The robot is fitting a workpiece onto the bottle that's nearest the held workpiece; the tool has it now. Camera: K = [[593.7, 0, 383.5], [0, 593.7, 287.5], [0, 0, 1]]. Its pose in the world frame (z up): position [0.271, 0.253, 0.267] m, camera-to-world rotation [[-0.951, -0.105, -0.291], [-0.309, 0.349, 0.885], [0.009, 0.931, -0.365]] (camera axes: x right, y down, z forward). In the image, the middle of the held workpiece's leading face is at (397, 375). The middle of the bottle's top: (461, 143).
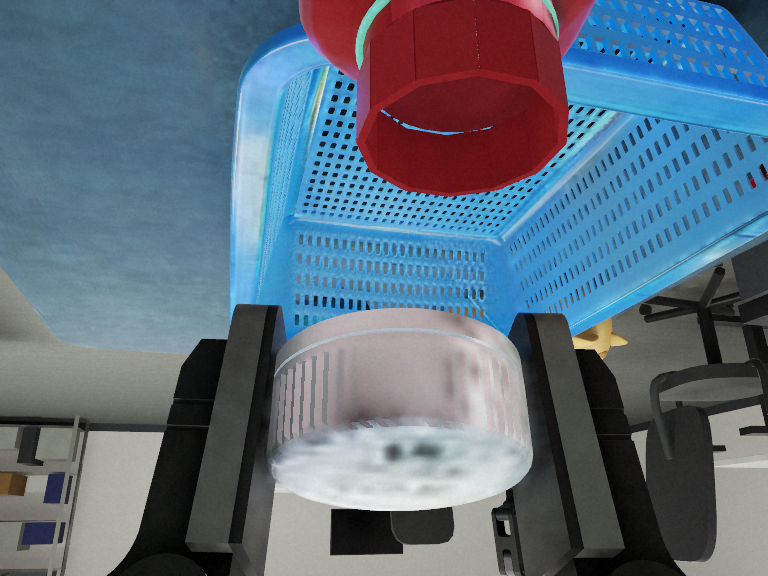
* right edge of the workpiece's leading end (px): (520, 369)
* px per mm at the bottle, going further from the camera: 3.6
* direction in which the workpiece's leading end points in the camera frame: [-0.01, -0.81, 0.58]
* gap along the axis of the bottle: 35.0 mm
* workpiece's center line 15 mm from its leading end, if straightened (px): (398, 470)
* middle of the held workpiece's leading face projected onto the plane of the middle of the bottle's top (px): (393, 190)
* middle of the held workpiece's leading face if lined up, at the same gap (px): (475, 351)

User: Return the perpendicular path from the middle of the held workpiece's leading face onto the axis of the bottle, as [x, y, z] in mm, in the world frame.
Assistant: [-5.8, -17.1, 0.0]

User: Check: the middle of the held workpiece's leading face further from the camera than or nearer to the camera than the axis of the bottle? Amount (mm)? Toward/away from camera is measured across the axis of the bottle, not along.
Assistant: further, 13.4 mm

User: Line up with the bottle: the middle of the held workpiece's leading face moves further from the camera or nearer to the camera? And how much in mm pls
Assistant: nearer, 13.4 mm

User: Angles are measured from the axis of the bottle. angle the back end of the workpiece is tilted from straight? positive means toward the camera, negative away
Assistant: +14°

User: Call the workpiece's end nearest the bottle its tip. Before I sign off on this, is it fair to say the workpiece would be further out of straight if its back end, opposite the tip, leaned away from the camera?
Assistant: No

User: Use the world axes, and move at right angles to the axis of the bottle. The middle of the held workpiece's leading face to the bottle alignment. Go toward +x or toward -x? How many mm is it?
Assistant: -x, 5.8 mm

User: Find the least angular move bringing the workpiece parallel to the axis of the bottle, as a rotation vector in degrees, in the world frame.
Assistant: [-13, -4, 0]

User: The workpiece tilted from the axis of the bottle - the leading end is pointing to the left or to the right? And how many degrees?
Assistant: left, 1°
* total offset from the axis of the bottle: 18.1 mm
